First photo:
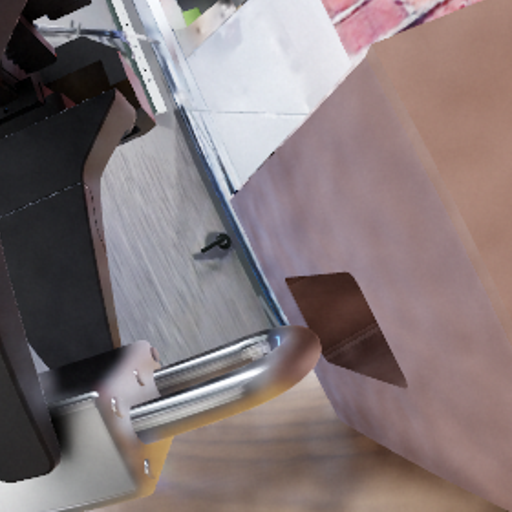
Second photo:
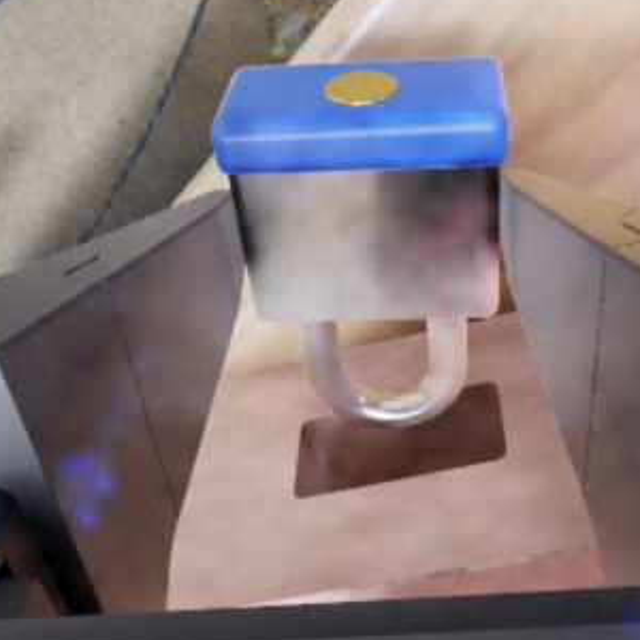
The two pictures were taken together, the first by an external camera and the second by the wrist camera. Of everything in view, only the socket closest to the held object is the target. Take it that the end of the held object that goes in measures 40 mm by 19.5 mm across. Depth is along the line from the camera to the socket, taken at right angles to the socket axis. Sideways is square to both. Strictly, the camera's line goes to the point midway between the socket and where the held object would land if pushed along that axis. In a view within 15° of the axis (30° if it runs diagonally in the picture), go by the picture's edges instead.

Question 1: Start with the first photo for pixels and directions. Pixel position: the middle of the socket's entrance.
(336,325)
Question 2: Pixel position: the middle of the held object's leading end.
(319,338)
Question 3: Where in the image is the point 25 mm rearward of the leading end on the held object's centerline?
(190,389)
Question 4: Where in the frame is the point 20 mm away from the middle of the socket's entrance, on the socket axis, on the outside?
(237,376)
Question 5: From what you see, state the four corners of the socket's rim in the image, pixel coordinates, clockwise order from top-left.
(283,277), (351,271), (411,390), (325,361)
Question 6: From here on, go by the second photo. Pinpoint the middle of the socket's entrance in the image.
(397,438)
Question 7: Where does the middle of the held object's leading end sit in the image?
(390,422)
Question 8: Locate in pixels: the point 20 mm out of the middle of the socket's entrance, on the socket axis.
(367,363)
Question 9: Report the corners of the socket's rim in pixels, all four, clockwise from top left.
(301,421), (496,380), (507,458), (292,500)
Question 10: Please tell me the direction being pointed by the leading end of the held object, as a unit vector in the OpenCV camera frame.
[0.07, 0.79, 0.61]
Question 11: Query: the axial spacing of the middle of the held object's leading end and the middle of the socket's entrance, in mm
4.0
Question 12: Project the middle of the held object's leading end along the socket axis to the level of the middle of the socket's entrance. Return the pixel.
(396,436)
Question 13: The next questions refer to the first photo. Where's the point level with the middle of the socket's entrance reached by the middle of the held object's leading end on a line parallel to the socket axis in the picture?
(337,328)
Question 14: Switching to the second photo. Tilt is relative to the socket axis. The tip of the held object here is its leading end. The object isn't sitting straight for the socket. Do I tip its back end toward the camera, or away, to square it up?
Away
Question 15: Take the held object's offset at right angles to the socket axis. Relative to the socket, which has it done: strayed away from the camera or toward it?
away
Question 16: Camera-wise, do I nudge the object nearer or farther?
nearer
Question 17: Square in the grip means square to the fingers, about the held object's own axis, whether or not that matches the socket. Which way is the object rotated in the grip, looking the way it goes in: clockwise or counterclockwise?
clockwise
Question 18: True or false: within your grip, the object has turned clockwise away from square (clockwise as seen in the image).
True
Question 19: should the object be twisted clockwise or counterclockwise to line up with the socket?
counterclockwise
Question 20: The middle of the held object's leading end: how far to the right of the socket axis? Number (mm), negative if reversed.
-0.1
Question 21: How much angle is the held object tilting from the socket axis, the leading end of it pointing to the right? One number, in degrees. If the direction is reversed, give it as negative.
-12
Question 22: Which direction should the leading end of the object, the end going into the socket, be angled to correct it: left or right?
right
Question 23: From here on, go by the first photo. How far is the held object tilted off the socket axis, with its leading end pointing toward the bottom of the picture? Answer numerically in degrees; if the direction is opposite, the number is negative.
5
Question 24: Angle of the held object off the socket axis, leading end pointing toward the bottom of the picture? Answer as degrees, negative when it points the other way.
5
